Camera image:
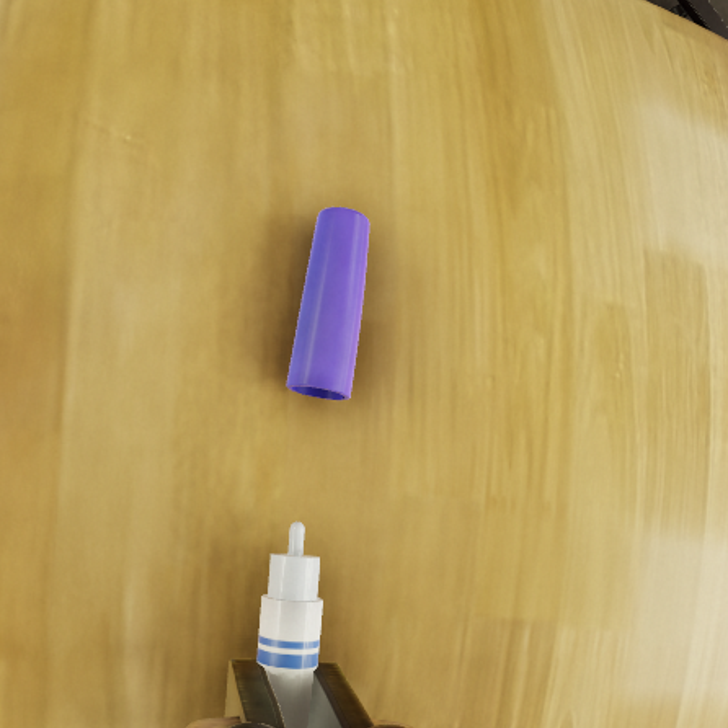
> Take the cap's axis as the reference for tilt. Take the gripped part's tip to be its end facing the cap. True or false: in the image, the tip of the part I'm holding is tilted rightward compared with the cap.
False
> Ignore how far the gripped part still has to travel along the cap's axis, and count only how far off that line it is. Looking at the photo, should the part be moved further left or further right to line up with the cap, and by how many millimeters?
Further left, 0.6 mm
